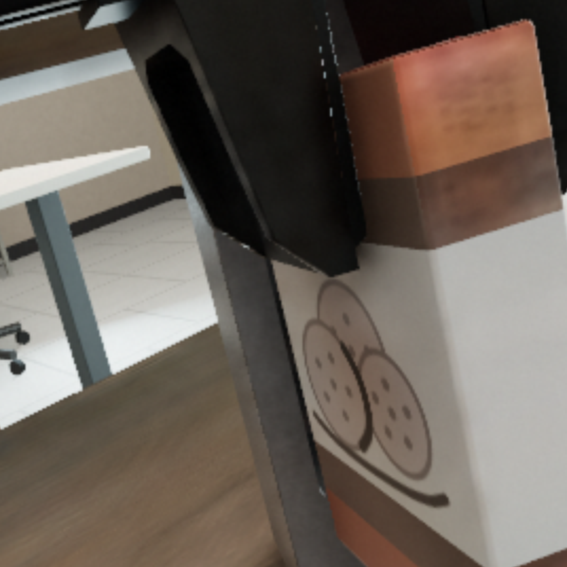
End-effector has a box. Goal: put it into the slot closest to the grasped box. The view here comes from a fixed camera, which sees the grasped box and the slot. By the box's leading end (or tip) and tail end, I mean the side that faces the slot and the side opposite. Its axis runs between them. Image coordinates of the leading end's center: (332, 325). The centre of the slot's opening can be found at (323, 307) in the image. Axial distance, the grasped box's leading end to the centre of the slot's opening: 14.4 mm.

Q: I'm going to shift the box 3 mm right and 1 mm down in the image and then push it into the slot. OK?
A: No. Swing the box's tail end 7° left and 6° down in the image, pivoting on its leading end. Then make that move, and slide it straight in.

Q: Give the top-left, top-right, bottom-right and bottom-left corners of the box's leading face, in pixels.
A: (233, 110), (326, 84), (419, 515), (337, 543)

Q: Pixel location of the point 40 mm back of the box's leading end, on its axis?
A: (489, 384)

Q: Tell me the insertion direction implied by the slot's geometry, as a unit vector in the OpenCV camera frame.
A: [-0.04, -0.25, 0.97]

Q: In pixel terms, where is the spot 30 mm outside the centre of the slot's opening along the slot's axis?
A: (388, 361)

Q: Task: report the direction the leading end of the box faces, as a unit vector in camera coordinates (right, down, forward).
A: [-0.16, -0.14, 0.98]

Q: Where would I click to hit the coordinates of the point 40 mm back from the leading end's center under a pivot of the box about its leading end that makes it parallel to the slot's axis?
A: (445, 423)

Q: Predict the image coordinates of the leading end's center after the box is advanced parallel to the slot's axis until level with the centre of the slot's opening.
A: (306, 303)
